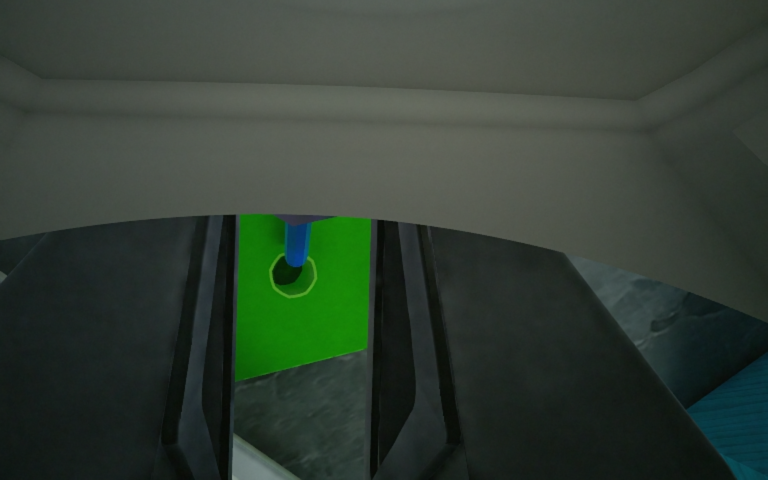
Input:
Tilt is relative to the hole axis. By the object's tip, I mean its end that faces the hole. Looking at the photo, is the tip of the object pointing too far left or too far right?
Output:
It's pointing too far right.
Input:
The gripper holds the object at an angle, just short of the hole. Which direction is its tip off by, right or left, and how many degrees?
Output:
Right, 5 degrees
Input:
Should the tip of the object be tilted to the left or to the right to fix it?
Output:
The tip should be tilted to the left.
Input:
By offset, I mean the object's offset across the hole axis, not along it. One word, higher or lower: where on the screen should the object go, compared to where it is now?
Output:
lower
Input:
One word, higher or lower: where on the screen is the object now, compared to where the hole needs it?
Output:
higher
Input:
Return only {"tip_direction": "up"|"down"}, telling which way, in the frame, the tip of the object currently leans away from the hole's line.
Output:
{"tip_direction": "down"}
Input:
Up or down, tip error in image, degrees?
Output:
Down 22°
